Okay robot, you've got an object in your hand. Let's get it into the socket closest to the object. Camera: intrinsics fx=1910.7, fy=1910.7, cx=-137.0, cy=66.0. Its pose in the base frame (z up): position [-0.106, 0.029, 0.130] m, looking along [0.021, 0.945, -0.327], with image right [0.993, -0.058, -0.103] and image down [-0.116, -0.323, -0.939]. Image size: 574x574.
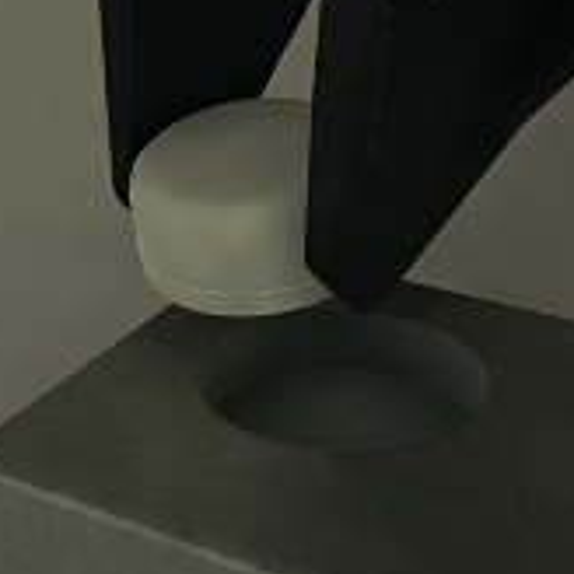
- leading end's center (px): x=263, y=243
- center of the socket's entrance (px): x=338, y=375
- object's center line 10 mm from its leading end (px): x=248, y=171
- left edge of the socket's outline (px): x=194, y=374
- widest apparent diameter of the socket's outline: 293 px
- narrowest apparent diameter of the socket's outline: 140 px
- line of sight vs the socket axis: 61°
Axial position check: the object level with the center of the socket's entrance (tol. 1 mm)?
no
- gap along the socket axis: 6.9 mm
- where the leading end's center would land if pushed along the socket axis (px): x=265, y=297
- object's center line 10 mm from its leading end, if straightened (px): x=260, y=164
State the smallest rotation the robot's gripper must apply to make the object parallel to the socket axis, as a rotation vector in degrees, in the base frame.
[-6, 9, 0]
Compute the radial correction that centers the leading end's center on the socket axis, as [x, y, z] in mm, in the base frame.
[2.8, -20.2, 0.0]
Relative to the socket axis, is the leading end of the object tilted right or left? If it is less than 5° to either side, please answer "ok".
right
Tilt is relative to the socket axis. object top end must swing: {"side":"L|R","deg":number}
{"side":"R","deg":7}
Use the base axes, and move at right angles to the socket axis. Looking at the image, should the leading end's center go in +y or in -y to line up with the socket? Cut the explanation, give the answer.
-y
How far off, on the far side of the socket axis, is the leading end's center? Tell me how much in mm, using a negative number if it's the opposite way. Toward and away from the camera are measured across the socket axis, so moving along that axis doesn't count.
18.8
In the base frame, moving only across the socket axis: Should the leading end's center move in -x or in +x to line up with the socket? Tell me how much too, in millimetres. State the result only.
+x, 2.8 mm
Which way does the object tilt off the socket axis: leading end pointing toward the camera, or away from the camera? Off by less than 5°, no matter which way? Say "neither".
away
